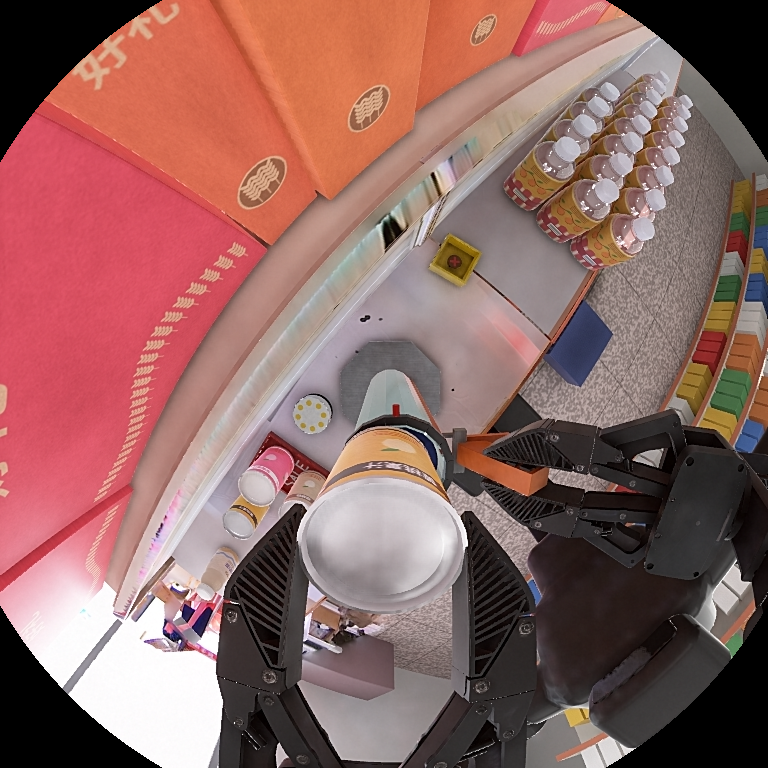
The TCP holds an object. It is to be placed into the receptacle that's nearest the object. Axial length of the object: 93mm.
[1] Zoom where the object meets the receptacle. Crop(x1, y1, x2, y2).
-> crop(260, 400, 590, 730)
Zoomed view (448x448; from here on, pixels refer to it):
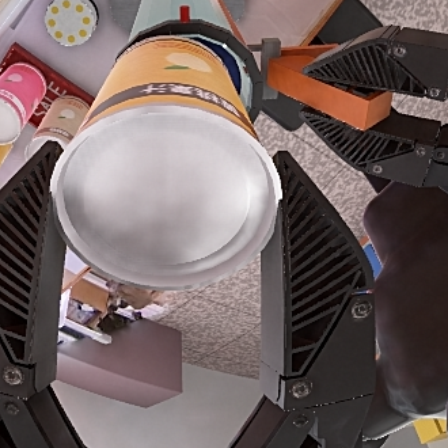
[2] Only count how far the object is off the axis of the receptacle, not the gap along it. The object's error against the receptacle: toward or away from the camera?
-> Toward
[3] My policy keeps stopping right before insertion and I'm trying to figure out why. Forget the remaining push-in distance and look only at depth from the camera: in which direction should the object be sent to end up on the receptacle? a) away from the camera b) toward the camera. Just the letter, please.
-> a
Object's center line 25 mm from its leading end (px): (168, 118)
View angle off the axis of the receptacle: 26.2 degrees
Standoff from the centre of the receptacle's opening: 8.8 mm
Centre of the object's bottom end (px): (169, 98)
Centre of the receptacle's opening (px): (185, 98)
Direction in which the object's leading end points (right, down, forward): [0.01, -0.05, 1.00]
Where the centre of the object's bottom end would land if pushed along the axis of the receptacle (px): (169, 90)
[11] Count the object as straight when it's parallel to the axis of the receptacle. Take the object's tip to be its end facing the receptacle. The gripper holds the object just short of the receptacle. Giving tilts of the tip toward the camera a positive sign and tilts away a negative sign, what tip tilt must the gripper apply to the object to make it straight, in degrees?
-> +6.9°
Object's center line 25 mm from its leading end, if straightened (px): (168, 124)
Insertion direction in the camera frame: [0.01, -0.17, 0.99]
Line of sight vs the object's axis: 19.3 degrees
